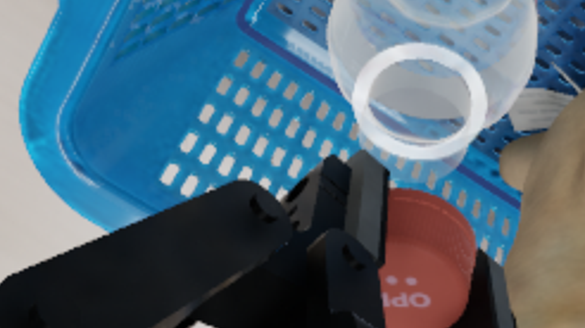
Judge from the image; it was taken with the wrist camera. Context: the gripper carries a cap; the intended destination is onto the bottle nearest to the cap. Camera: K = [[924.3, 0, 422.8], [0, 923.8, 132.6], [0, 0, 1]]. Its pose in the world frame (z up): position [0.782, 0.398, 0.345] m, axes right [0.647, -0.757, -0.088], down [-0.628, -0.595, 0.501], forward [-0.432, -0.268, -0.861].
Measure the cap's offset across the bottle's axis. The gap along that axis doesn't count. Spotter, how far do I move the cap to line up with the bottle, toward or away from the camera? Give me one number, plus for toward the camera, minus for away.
+11.6 mm
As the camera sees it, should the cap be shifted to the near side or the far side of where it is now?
the near side
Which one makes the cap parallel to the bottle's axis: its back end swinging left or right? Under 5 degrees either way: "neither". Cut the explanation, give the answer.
neither
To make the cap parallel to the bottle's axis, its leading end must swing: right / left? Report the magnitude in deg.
left, 2 degrees
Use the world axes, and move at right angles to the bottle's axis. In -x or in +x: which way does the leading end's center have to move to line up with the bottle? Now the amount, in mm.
+x, 8.3 mm
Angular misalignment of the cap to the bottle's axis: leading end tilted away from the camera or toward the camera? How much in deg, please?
toward, 6 degrees
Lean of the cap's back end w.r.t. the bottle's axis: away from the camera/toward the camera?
away
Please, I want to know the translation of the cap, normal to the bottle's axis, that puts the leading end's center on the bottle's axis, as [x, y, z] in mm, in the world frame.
[8.3, 8.5, 0.0]
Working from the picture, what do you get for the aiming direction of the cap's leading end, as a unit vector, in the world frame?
[0.10, 0.02, -0.99]
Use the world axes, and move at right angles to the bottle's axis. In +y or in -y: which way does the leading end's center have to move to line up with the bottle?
+y
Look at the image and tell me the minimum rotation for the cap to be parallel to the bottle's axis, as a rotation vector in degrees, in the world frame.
[-1, 6, 0]
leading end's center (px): (407, 241)
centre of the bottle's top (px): (419, 105)
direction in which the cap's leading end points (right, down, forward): [0.14, -0.58, 0.80]
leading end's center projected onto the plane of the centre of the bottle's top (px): (423, 148)
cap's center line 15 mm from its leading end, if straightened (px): (399, 287)
